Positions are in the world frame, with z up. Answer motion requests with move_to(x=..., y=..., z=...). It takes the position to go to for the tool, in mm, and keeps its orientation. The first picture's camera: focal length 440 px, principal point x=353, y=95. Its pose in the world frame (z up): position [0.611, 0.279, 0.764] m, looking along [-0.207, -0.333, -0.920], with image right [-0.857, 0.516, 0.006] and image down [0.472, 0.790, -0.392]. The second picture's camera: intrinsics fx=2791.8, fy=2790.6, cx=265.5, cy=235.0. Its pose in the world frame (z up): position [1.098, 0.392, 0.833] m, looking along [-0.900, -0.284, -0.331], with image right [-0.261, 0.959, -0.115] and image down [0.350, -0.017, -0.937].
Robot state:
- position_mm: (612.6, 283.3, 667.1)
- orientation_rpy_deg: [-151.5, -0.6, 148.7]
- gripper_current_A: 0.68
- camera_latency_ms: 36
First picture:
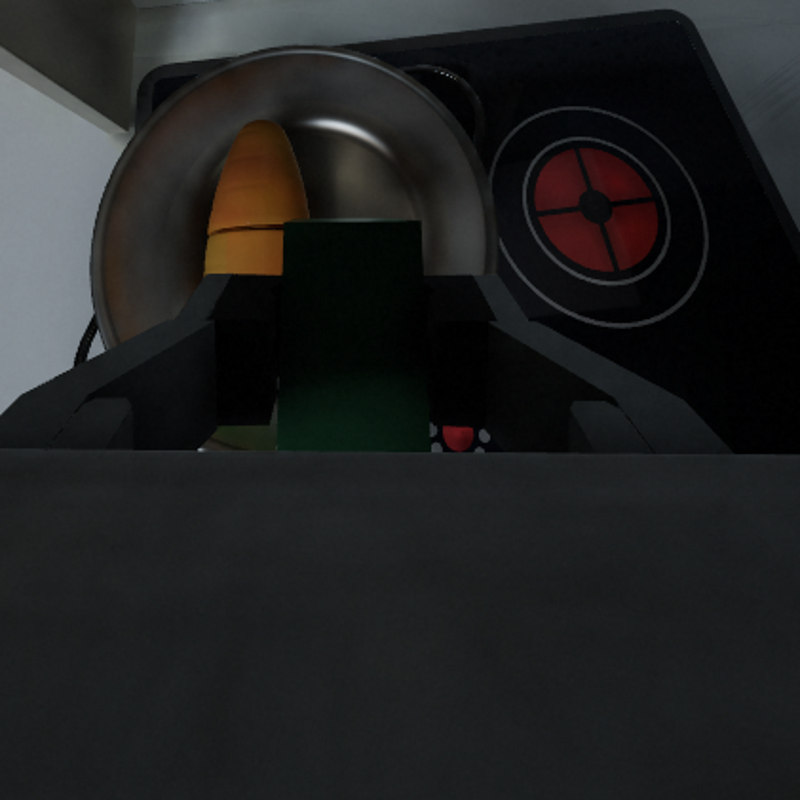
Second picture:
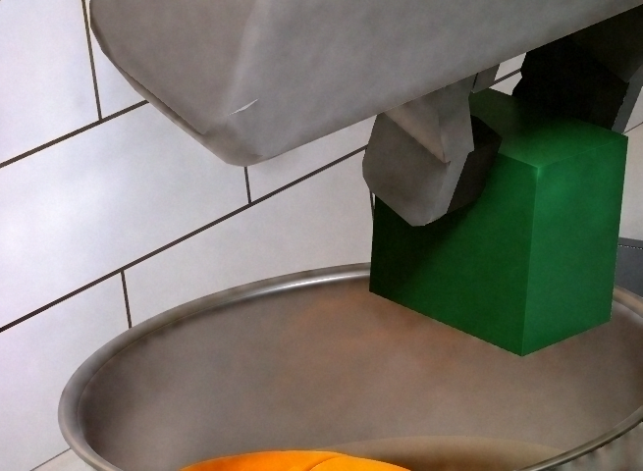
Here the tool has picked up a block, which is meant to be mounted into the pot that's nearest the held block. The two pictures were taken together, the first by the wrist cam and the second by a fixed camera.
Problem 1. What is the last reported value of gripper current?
0.68 A
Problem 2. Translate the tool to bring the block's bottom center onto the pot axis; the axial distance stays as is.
move_to(x=613.9, y=258.6, z=667.1)
